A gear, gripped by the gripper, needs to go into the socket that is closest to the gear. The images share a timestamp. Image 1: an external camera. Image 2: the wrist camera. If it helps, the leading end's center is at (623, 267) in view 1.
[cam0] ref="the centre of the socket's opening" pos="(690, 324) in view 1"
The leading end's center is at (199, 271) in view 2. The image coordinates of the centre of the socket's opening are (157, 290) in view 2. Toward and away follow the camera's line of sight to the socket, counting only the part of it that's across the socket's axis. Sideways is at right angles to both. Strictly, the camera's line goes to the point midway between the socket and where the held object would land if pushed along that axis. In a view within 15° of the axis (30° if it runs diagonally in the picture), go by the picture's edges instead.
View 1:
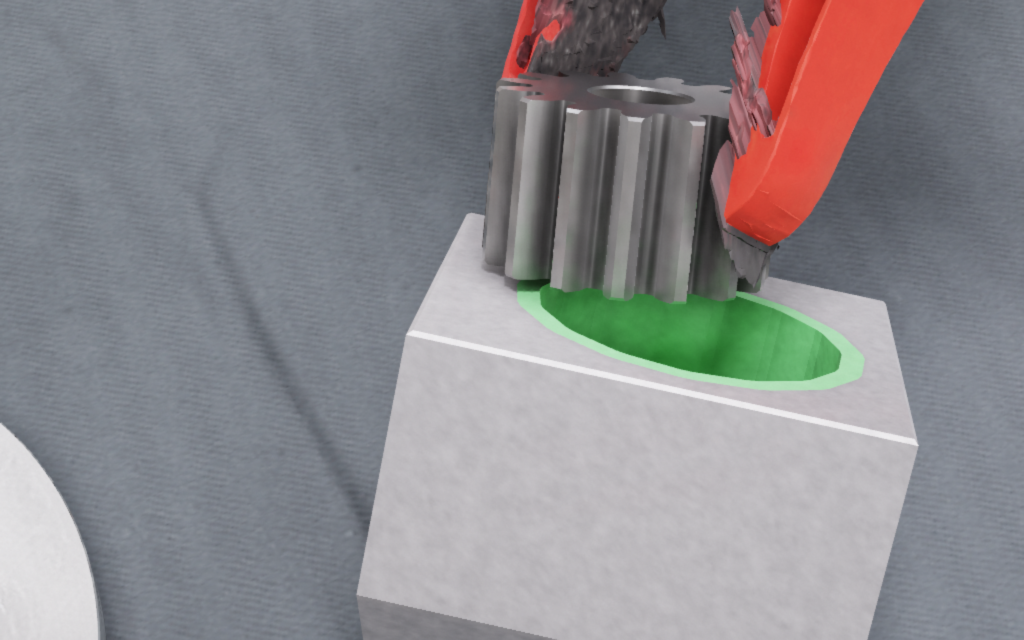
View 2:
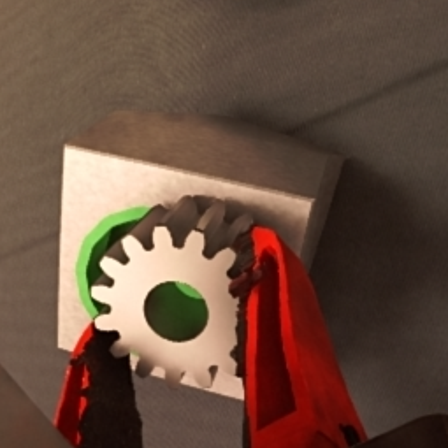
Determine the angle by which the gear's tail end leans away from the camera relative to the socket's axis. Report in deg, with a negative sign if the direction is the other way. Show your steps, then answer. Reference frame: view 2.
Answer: Leading end at (199, 271)
20 mm back along its center line: (181, 302)
If it were straight, that would be at (177, 309)
The difference has a component of 7.8 px closer to the camera
At about 3.42 px/mm, that's 7.8 / 3.42 = 2.3 mm
Its tail end leans asin(2.3 / 20) = 7° that way, so its leading end points farther from the camera
So: -7
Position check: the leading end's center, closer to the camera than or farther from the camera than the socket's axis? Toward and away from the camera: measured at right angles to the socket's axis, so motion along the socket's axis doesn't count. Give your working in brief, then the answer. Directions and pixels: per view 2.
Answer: View 2: leading end at (199, 271), socket at (157, 290)
View 1: leading end at (623, 267), socket at (690, 324)
Let g be the gap along the axis, d the offset away from view 2's camera, and s the offset to the right in view 2
s ≈ 6.9 mm
In view 2 it looks -10.1 mm out along the axis: 0.57 g + 0.82 d - 0.03 s = -10.1
In view 1 it looks 6.1 mm out along the axis: 0.96 g - 0.09 d + 0.26 s = 6.1
Solving: g = 3.1 mm, d = -14.3 mm
So: Closer
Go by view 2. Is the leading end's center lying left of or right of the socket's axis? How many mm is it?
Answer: Right, 6.9 mm
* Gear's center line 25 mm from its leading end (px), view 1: (640, 99)
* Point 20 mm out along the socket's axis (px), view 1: (720, 190)
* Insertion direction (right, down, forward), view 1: [-0.19, 0.94, 0.29]
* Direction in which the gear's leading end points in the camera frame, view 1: [-0.09, 0.96, 0.25]
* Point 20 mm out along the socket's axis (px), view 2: (133, 327)
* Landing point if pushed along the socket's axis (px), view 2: (202, 266)
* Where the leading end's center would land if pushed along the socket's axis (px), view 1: (619, 287)
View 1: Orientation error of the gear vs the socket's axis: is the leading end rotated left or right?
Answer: Right
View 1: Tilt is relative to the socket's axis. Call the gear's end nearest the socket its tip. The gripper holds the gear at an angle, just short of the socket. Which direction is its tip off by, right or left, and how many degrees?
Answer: Right, 6 degrees
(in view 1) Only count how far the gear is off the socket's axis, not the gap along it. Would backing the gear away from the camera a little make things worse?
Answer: Yes
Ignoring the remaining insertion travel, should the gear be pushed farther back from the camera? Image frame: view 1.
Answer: No.
